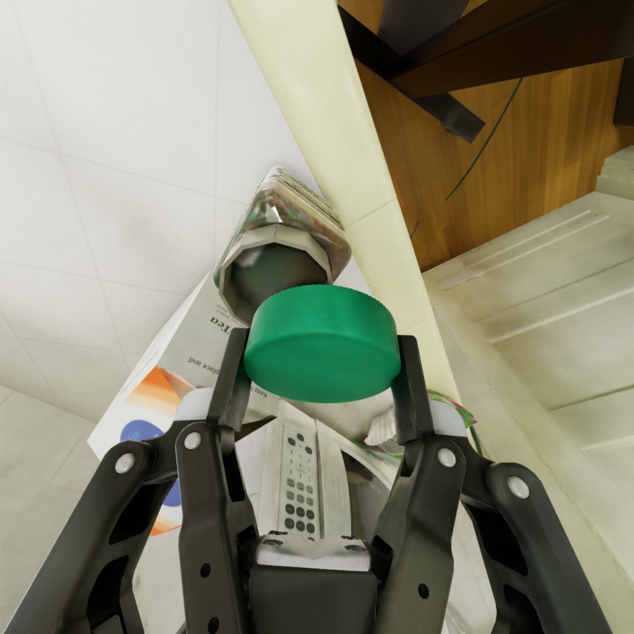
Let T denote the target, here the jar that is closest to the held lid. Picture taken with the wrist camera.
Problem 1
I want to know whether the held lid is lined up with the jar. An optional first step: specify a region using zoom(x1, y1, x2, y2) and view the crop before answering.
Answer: zoom(100, 130, 450, 480)
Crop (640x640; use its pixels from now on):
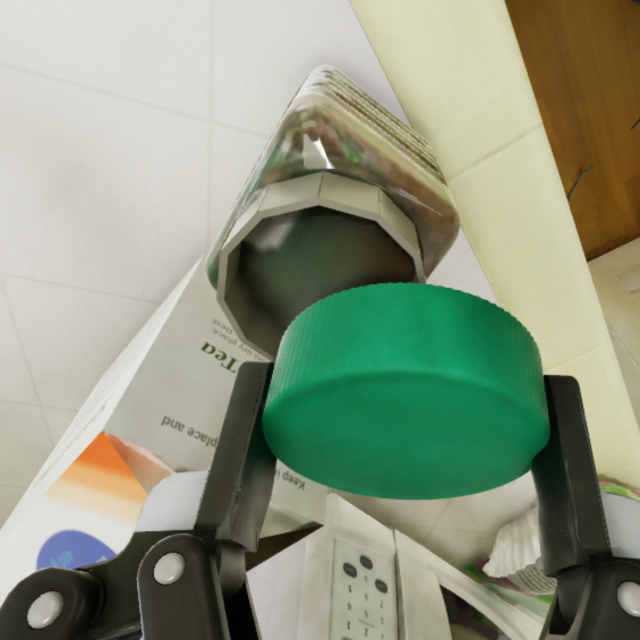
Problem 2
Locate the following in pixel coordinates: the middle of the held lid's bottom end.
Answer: (408,375)
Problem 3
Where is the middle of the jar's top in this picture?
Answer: (325,300)
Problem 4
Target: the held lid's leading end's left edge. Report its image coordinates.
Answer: (280,364)
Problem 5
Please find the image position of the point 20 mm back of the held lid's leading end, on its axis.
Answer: (404,445)
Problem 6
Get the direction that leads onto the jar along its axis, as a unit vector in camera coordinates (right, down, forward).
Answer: [-0.05, -0.63, 0.77]
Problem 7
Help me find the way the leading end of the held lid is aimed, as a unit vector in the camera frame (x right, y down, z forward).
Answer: [0.06, -0.78, 0.63]
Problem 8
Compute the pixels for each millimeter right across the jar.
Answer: 3.5
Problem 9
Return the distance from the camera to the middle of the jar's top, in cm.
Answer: 12.8 cm
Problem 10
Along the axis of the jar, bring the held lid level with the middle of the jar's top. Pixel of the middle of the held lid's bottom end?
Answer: (402,324)
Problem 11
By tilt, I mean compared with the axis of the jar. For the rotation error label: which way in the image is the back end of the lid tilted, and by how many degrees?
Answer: Left, 6°
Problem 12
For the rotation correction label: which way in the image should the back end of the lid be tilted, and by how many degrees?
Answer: Right, 6°
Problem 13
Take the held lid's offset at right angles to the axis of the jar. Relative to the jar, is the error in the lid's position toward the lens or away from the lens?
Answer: Away from the lens
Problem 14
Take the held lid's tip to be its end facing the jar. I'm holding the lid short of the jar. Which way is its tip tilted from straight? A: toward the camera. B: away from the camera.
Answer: A
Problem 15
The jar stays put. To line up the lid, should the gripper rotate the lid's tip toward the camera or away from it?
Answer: Rotate the tip 12° away from the camera.
